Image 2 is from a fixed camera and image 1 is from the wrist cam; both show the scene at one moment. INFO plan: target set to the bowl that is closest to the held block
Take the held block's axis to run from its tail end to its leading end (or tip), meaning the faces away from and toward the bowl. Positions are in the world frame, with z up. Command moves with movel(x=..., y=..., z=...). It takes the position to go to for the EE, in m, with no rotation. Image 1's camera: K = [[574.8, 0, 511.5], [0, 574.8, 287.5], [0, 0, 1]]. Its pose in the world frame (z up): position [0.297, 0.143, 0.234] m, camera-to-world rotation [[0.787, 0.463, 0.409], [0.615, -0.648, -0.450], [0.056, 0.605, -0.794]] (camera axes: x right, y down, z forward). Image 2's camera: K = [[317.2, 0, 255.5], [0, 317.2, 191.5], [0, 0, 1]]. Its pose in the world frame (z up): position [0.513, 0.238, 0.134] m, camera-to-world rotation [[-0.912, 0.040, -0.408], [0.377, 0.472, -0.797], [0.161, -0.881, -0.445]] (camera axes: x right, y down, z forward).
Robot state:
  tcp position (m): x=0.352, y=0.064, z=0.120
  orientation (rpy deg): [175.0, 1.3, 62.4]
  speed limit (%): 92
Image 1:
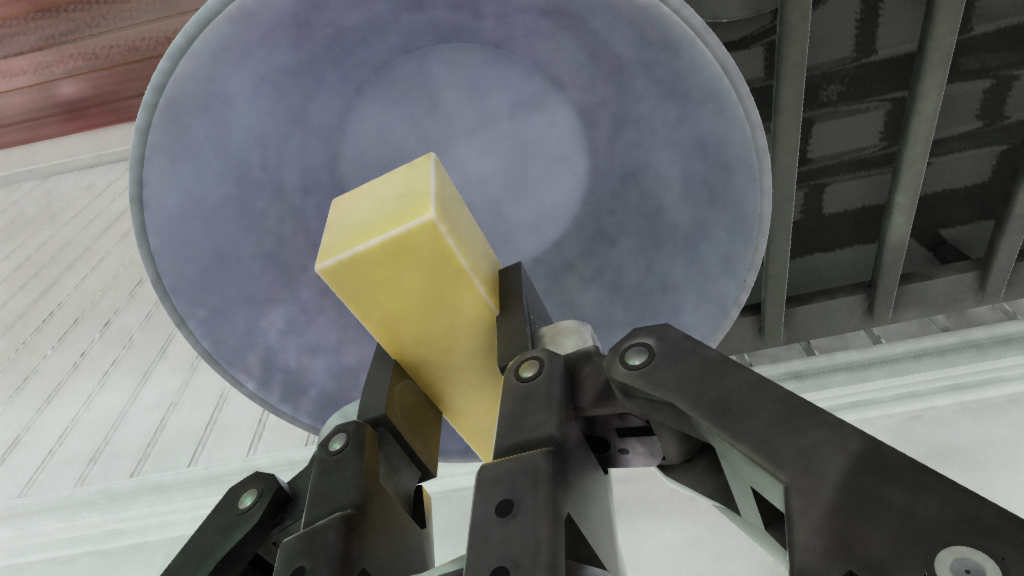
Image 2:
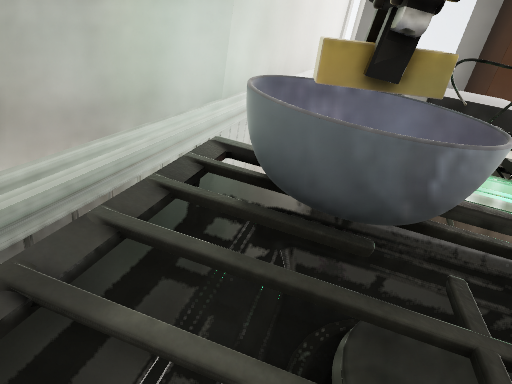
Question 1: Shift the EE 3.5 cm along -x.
movel(x=0.317, y=0.064, z=0.120)
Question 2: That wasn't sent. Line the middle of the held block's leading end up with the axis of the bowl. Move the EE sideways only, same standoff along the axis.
movel(x=0.352, y=0.064, z=0.120)
